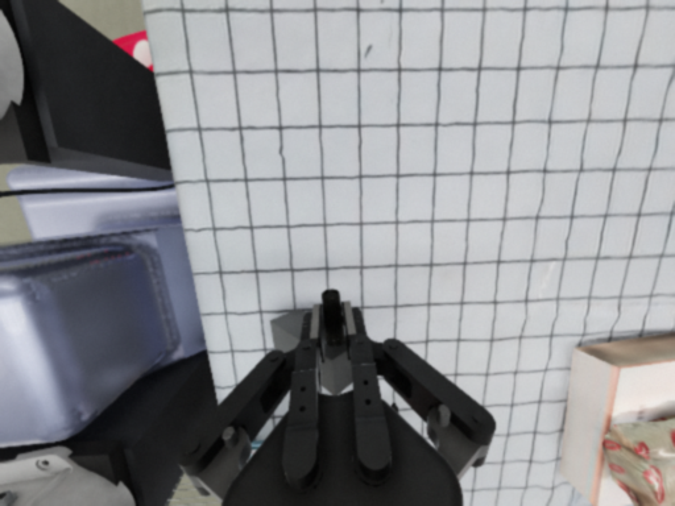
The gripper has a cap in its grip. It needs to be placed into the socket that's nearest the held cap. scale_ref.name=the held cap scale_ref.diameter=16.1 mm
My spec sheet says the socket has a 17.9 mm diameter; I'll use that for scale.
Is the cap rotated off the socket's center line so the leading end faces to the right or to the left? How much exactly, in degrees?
1 degree right
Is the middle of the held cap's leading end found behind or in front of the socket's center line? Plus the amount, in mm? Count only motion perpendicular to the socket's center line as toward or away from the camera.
7 mm in front
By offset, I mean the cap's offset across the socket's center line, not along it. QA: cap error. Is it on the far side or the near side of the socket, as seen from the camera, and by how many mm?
Near side, 7 mm
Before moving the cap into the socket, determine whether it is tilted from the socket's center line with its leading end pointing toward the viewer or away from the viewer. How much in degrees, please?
10 degrees away
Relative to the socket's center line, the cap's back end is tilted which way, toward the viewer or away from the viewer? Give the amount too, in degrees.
10 degrees toward
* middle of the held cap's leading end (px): (335, 339)
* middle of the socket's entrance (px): (335, 340)
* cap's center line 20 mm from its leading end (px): (333, 319)
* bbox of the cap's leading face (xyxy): [325, 332, 345, 346]
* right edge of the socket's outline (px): (345, 339)
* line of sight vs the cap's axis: 48 degrees
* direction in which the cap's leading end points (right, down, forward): [0.08, 0.92, 0.38]
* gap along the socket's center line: 5 mm
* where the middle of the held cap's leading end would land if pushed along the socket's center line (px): (335, 344)
